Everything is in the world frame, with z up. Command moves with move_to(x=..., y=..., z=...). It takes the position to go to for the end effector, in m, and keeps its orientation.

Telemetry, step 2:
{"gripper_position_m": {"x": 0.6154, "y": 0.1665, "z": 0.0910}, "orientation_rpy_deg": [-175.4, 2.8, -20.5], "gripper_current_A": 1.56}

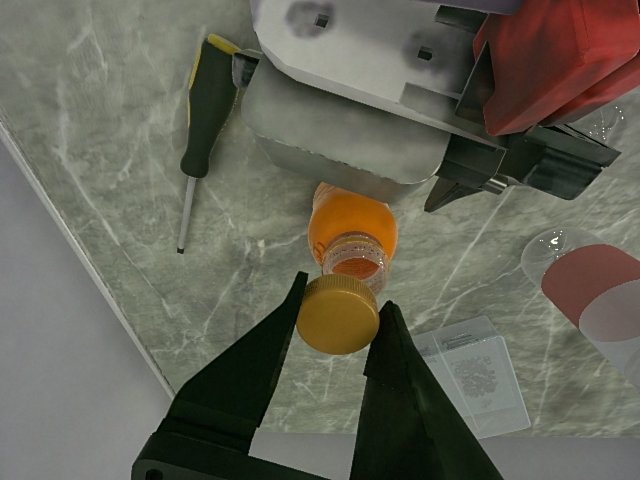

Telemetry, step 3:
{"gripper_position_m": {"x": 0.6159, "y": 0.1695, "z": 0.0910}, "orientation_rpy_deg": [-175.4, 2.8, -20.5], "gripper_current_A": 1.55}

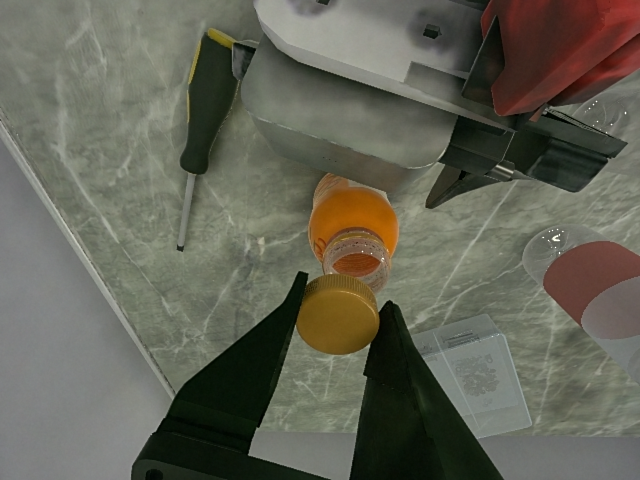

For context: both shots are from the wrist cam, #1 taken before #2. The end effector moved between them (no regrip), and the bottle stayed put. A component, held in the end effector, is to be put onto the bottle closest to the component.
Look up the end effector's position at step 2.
{"x": 0.6154, "y": 0.1665, "z": 0.0910}
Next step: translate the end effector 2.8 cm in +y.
move_to(x=0.6159, y=0.1975, z=0.0910)
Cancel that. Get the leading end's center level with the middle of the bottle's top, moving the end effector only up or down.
move_to(x=0.6159, y=0.1695, z=0.0728)
